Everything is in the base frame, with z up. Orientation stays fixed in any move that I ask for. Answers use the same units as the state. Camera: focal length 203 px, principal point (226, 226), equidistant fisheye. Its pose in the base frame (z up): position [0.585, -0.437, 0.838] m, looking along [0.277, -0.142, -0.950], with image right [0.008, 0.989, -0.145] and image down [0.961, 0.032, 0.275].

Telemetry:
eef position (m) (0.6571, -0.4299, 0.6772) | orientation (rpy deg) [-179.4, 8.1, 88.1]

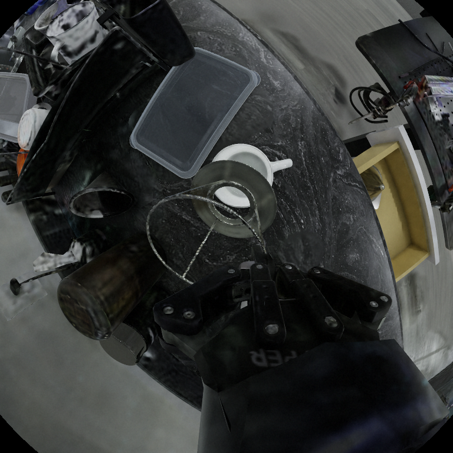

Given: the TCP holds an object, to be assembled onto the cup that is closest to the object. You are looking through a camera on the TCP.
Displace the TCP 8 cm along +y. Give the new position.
(0.6571, -0.3499, 0.6772)
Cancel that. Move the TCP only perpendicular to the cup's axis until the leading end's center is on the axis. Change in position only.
(-0.0289, 0.0079, 0.0000)
